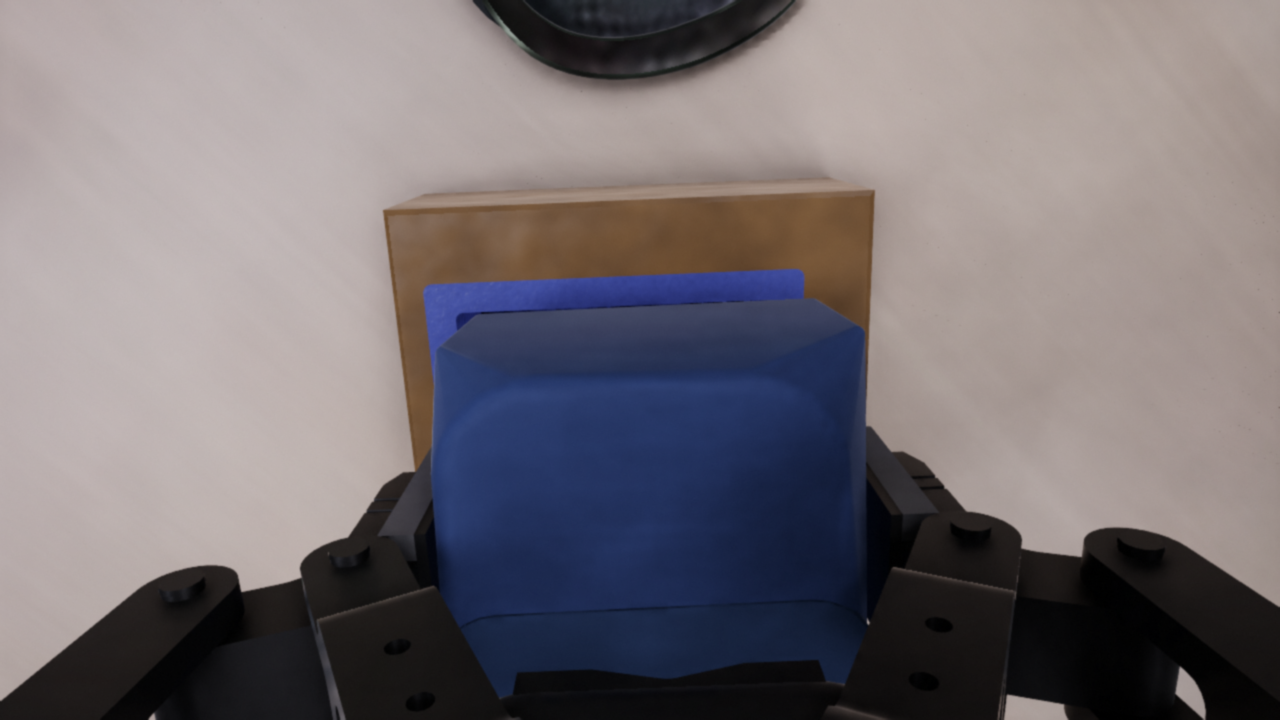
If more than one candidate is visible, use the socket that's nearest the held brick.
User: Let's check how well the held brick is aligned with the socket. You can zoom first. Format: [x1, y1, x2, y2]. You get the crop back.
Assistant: [390, 50, 1060, 720]
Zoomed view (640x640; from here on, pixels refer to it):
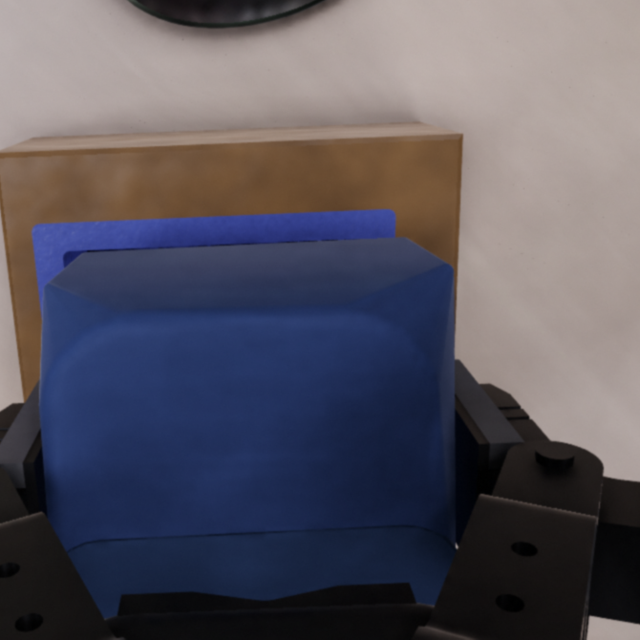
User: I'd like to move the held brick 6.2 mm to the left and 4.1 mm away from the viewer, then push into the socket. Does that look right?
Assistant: No. Tilt the held brick's rear end 4.2° away from the viewer, pivoting on its leading end. Then make that move, and push it straight in.
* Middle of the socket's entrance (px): (222, 389)
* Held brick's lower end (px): (251, 404)
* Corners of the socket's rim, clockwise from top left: (62, 251), (366, 238), (364, 512), (90, 526)
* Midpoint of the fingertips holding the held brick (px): (252, 417)
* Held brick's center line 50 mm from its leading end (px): (261, 524)
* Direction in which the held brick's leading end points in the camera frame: [-0.01, -0.21, 0.98]
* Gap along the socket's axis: 18.6 mm
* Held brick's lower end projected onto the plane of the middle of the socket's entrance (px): (248, 371)
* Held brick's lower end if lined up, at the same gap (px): (222, 425)
